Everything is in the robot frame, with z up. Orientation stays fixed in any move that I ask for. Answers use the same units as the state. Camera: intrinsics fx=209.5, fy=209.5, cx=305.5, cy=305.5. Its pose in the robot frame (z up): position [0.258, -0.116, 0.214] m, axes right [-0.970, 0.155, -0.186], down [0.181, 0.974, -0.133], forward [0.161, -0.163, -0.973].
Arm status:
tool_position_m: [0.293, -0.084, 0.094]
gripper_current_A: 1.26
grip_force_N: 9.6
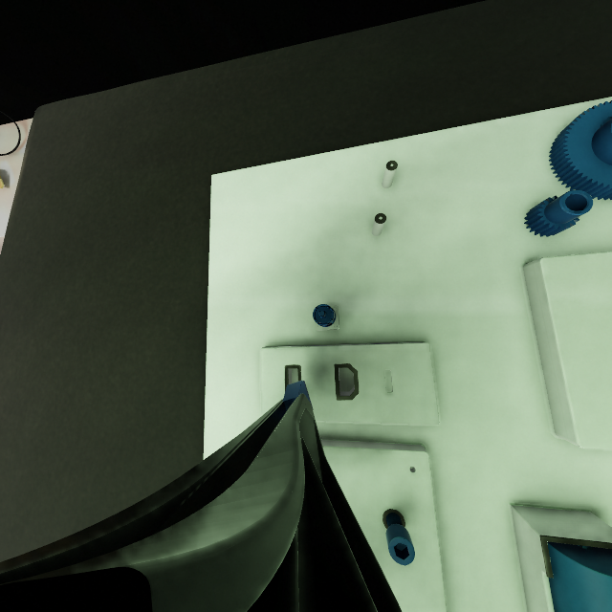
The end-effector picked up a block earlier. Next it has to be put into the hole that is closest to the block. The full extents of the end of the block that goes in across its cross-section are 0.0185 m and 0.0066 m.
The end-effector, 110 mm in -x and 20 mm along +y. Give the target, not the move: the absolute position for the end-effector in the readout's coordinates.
[0.183, -0.064, 0.094]
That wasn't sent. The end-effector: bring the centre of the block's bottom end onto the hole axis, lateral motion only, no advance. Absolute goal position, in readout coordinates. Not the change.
[0.302, -0.091, 0.094]
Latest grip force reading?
9.6 N
